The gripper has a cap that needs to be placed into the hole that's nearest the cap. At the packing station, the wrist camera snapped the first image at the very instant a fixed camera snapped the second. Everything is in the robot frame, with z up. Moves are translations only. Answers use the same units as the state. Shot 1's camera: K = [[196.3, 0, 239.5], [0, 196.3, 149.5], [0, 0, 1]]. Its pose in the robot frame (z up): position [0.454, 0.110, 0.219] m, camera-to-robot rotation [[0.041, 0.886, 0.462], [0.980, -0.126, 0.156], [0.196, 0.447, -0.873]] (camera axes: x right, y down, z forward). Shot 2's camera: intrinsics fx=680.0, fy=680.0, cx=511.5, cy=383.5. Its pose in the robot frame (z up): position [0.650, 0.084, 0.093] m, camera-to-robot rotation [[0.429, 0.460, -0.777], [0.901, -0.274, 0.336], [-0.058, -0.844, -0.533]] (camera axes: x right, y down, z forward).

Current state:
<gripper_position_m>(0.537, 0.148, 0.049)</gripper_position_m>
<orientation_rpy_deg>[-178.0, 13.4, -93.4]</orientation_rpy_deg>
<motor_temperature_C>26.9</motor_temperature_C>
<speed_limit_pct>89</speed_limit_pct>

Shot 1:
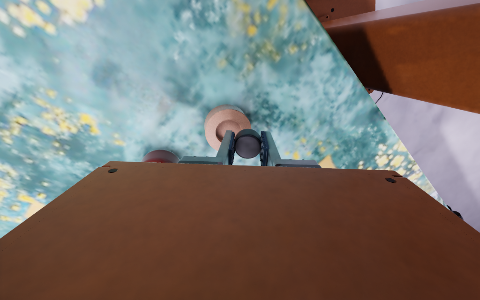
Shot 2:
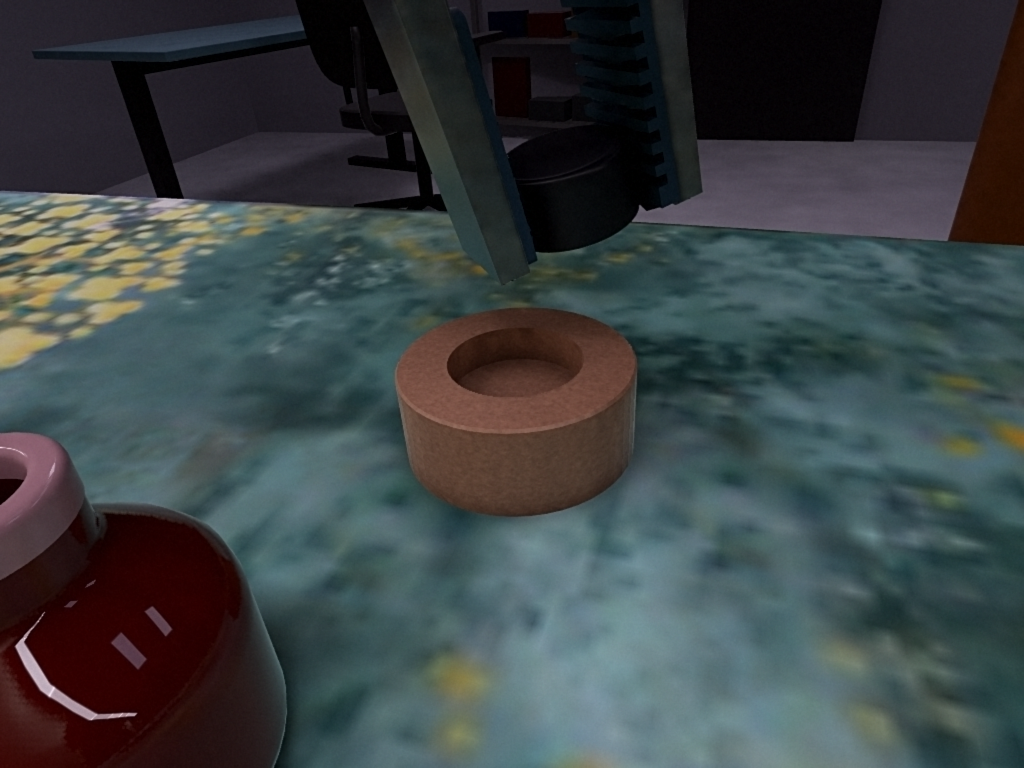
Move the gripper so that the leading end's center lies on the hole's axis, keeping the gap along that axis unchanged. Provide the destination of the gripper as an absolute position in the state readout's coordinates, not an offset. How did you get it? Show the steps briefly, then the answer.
Now at (0.537, 0.148, 0.049)
Move by (0.000, -0.015, 0.000)
x: 0.537 + 0.000 = 0.537
y: 0.148 - 0.015 = 0.133
z: 0.049 + 0.000 = 0.049
Answer: (0.537, 0.133, 0.049)
